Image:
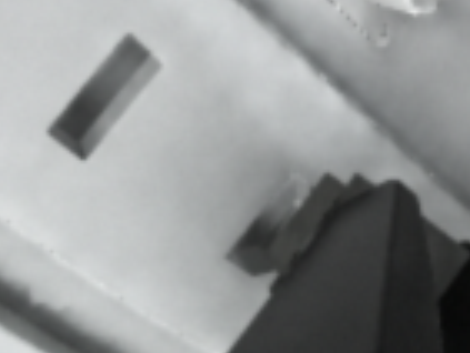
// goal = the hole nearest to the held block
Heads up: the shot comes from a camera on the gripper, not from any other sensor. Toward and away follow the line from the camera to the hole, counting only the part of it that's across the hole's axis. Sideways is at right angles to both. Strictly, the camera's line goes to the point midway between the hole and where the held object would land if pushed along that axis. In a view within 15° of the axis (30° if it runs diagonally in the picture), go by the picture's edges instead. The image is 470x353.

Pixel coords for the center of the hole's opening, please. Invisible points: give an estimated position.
x=280, y=230
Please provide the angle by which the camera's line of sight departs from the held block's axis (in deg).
32.0°
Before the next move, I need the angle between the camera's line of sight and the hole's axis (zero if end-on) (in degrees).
30.7°
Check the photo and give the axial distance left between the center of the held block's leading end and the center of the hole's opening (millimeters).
11.6 mm
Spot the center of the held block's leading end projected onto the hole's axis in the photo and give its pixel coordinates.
x=306, y=257
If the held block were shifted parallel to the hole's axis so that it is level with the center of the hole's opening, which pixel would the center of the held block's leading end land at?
x=285, y=202
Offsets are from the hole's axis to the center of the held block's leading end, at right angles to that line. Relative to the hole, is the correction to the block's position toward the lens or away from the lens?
Away from the lens
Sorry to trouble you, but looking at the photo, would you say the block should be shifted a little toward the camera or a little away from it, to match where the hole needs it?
away
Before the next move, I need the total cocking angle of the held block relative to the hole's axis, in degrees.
0.9°
